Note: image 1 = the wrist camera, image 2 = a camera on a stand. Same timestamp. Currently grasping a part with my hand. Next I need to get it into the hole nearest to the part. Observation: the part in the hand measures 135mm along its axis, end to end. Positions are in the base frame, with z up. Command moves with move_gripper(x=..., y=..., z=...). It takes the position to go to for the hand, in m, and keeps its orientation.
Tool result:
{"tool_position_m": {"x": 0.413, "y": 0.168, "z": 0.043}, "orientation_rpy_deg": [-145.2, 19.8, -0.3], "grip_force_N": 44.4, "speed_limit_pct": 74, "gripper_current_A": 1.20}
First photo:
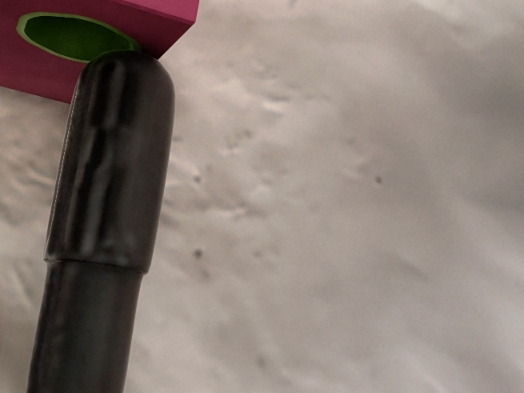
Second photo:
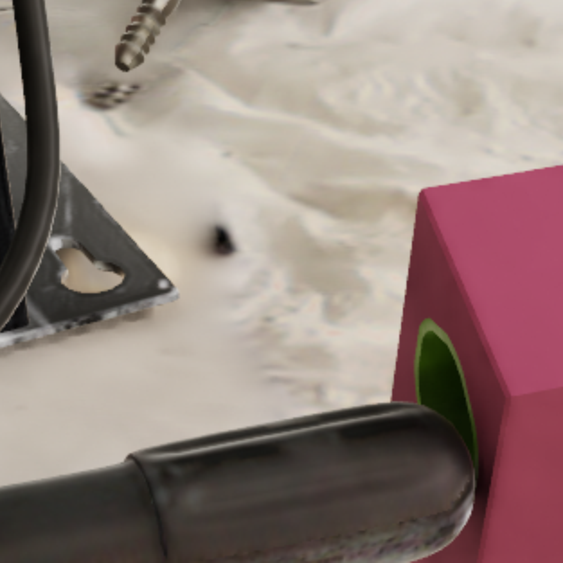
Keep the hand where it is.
move_gripper(x=0.413, y=0.168, z=0.043)
